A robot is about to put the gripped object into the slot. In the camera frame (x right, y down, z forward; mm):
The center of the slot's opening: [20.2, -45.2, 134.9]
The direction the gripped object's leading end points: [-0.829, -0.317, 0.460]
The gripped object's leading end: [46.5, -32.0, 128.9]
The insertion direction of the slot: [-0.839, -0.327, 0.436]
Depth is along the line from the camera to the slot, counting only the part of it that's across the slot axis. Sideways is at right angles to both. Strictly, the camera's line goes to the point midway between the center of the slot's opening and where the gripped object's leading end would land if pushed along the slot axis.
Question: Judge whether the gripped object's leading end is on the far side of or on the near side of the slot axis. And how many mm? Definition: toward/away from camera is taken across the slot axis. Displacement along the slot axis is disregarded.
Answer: 6 mm to the far side
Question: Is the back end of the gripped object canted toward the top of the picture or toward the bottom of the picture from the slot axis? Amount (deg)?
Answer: 1° up
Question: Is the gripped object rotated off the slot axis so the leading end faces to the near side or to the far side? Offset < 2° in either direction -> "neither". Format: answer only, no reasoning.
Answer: neither
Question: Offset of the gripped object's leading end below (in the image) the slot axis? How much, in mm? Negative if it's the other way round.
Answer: 5
